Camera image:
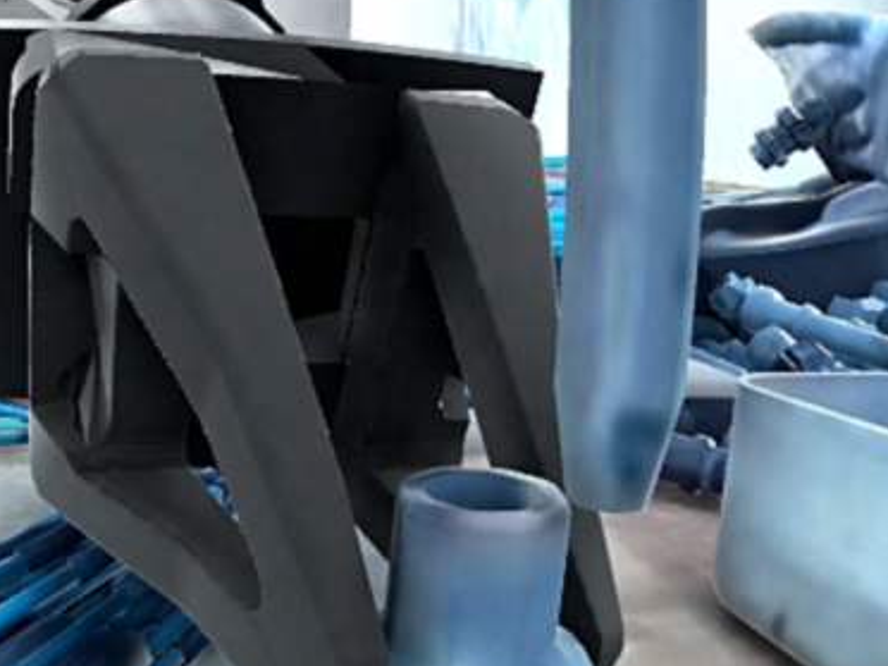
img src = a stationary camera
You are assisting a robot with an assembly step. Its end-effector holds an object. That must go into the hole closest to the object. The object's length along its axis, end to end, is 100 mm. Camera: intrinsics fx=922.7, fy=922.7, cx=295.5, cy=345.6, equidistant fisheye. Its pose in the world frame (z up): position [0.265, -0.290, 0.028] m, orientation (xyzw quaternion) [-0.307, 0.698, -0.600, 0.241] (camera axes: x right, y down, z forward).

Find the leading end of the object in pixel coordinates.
[607, 498]

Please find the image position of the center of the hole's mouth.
[483, 491]

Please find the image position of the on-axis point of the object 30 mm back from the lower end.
[636, 116]

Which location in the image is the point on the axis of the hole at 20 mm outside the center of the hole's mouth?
[500, 254]

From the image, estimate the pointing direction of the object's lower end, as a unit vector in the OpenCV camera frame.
[-0.03, 0.98, 0.18]

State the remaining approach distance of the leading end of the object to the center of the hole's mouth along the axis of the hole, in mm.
1 mm

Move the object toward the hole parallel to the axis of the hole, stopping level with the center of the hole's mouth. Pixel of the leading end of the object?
[605, 514]

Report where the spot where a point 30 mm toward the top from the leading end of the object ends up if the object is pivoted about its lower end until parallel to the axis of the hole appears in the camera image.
[636, 117]

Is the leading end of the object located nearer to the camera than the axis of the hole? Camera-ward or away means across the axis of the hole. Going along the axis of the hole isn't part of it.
Yes

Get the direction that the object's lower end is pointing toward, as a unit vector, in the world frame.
[0.01, -0.02, -1.00]

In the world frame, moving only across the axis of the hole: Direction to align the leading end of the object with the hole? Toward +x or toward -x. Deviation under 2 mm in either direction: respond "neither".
+x

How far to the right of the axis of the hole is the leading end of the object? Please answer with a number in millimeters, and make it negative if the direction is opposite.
10

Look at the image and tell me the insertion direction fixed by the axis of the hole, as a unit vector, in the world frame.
[0.00, 0.00, -1.00]
